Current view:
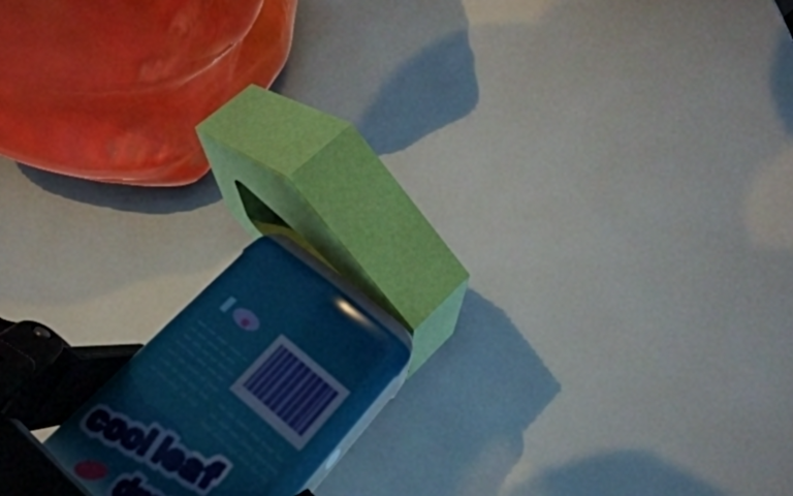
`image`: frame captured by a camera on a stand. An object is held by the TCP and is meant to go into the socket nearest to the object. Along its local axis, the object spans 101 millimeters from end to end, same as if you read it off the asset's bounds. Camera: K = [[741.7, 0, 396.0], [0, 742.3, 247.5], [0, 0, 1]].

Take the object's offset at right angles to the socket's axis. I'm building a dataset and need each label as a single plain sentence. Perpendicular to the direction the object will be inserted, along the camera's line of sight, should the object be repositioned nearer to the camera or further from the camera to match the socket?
It should be repositioned further from the camera.
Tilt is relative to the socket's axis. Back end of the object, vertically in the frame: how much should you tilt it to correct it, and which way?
4°, up
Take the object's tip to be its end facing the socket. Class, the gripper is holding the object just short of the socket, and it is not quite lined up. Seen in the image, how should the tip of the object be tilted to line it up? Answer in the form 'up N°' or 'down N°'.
down 4°
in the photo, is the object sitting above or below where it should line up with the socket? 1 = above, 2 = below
2
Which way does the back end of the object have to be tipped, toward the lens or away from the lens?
Away from the lens
